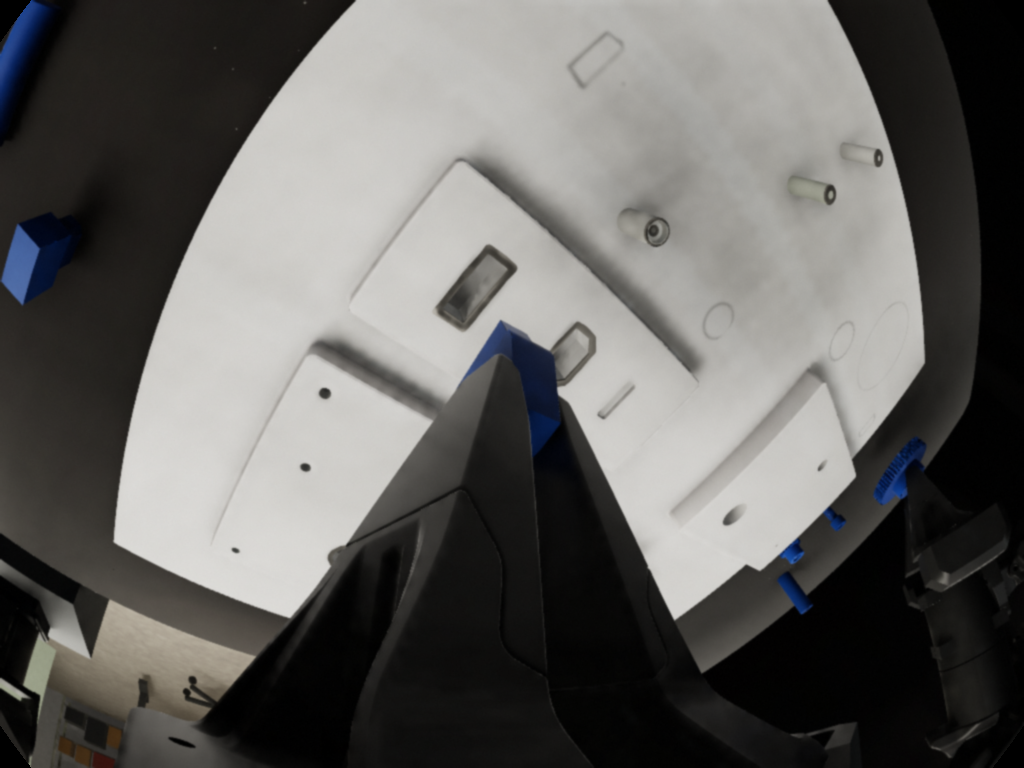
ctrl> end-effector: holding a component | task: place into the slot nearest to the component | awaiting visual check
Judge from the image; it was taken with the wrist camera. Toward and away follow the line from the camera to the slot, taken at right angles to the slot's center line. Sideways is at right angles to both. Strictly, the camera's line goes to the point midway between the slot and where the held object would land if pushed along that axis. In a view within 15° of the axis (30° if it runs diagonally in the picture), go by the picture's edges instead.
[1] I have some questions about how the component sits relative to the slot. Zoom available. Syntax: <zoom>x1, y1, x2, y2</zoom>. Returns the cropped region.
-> <zoom>360, 220, 600, 460</zoom>
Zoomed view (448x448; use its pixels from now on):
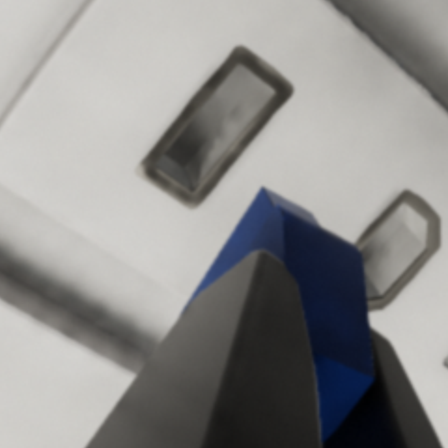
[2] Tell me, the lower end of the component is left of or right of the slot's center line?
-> Left
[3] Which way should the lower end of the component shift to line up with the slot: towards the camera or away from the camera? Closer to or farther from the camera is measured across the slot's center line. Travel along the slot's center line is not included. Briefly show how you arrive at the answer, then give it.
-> Leading end at (243, 266), slot at (215, 129)
Gap along the axis ≈ 29.8 mm
Pushed straight in, it lands at (204, 172)
Its miss has a component of 34.0 px away from the camera
Scale that way ≈ 6.36 px/mm
Offset = 34.0 / 6.36 = 5.3 mm
Answer: Towards
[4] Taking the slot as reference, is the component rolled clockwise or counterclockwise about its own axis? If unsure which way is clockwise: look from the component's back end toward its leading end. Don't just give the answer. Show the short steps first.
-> Across its leading end, its midline runs from (202, 328) to (287, 199)
Matched to the slot, that would run from (193, 324) to (296, 205)
So it's rolled about 8° counterclockwise
Answer: Counterclockwise
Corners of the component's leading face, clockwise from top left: (262, 186), (312, 212), (226, 339), (177, 318)
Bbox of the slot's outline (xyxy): [153, 62, 278, 193]
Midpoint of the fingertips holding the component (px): (275, 313)
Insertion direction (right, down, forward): [-0.24, -0.51, 0.83]
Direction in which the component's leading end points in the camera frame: [-0.24, -0.50, 0.84]
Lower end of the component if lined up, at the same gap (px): (259, 212)
